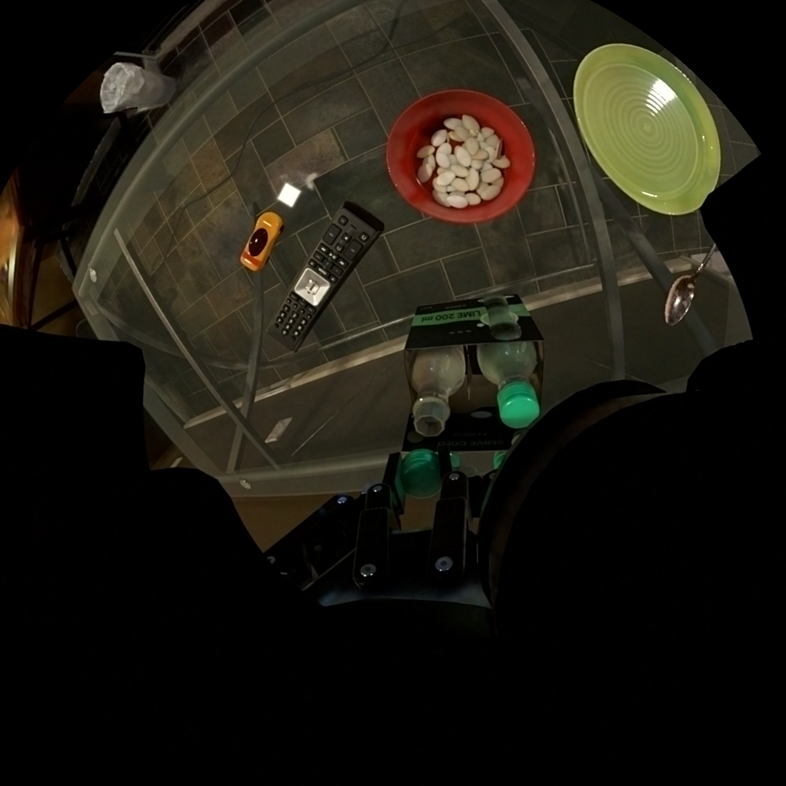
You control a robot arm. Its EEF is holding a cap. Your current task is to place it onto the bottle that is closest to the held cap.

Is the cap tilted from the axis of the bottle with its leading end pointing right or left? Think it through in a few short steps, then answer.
Leading end at x=421, y=466
10 mm back along its center line: x=421, y=475
If it were straight, that would be at x=419, y=478
The difference has a component of 1.4 px right
At about 1.69 px/mm, that's 1.4 / 1.69 = 0.8 mm
Its tail end leans asin(0.8 / 10) = 5° that way, so its leading end points left
So: Left

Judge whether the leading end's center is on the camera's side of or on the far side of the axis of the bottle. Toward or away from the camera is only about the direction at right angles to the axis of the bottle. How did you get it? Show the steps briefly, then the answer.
Leading end at x=421, y=466, bottle at x=428, y=426
Gap along the axis ≈ 28.1 mm
Pushed straight on, it lands at x=426, y=434
Its miss has a component of 8.9 px away from the camera
Scale that way ≈ 1.07 px/mm
Offset = 8.9 / 1.07 = 8.3 mm
So: Far side

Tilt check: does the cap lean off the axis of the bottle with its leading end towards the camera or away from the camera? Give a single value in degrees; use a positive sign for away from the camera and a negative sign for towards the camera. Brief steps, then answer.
Leading end at x=421, y=466
10 mm back along its center line: x=421, y=475
If it were straight, that would be at x=419, y=478
The difference has a component of 2.9 px towards the camera
At about 1.01 px/mm, that's 2.9 / 1.01 = 2.9 mm
Its tail end leans asin(2.9 / 10) = 17° that way, so its leading end points away from the camera
So: +17
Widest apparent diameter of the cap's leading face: 42 px
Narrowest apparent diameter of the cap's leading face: 34 px
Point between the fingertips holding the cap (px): x=421, y=461
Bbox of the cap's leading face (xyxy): [401, 448, 442, 482]
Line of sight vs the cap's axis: 34 degrees
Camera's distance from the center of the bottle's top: 20.2 cm
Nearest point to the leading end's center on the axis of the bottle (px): x=424, y=457
